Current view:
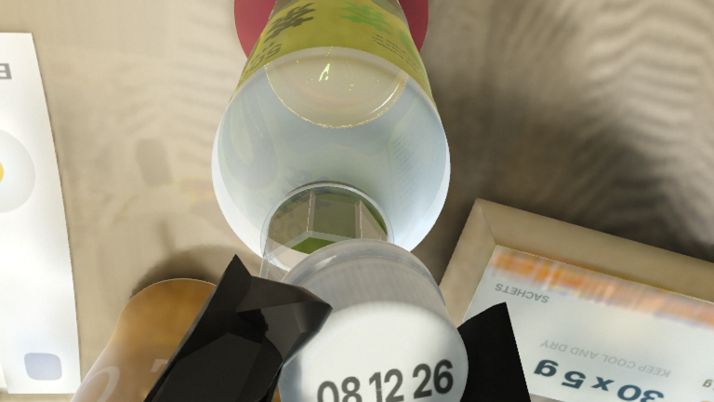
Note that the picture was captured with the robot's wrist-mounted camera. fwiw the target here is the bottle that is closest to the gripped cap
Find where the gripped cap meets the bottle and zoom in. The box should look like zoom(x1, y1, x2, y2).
zoom(130, 32, 500, 402)
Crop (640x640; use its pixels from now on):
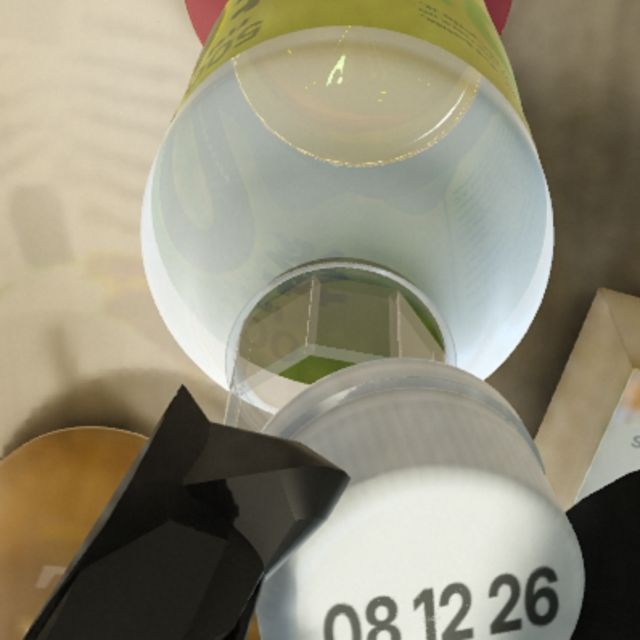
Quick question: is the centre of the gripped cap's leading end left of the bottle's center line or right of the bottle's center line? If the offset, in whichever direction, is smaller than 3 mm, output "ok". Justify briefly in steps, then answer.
Leading end at [386, 490], bottle at [333, 447]
Gap along the axis ≈ 8.5 mm
Pushed straight on, it lands at [386, 446]
Its miss has a component of 52.6 px right
Scale that way ≈ 8.95 px/mm
Offset = 52.6 / 8.95 = 5.9 mm
Answer: Right
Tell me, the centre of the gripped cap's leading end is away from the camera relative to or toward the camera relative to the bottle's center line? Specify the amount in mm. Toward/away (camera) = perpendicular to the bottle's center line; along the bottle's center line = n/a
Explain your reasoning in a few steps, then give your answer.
Leading end at [386, 490], bottle at [333, 447]
Gap along the axis ≈ 8.5 mm
Pushed straight on, it lands at [386, 446]
Its miss has a component of 1.9 px toward the camera
Scale that way ≈ 7.52 px/mm
Offset = 1.9 / 7.52 = 0.3 mm
Answer: Toward, 0.3 mm
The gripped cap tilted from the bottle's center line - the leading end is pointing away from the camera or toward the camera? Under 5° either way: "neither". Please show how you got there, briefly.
If it were straight, the gripped cap would be seen about 36° from end-on
It's seen about 34° from end-on
Its rear end leans 36 - 34 = 2° toward the camera, so its leading end points away from the camera
Answer: neither
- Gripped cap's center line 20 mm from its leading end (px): [428, 610]
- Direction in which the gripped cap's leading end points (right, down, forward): [-0.19, -0.39, 0.90]
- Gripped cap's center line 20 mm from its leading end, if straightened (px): [388, 620]
